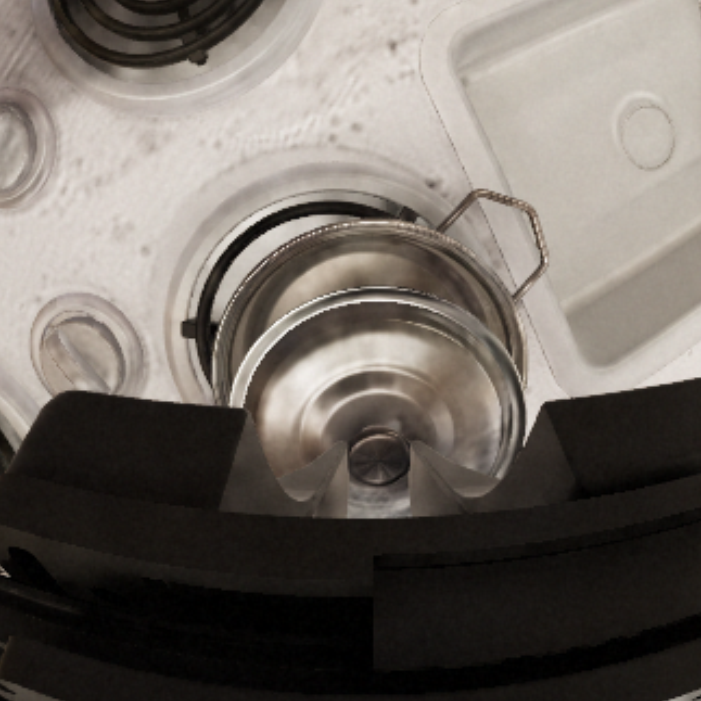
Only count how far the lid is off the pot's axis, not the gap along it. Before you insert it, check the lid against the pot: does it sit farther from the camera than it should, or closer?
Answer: Farther
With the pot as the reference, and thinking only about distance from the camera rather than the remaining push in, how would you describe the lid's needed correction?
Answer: Closer to the camera
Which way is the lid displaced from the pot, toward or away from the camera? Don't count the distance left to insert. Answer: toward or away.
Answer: away
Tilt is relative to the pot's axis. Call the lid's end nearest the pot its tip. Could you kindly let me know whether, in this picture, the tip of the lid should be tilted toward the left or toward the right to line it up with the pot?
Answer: The tip should be tilted toward the left.
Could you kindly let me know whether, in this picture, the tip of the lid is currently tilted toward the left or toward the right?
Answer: The tip is tilted toward the right.
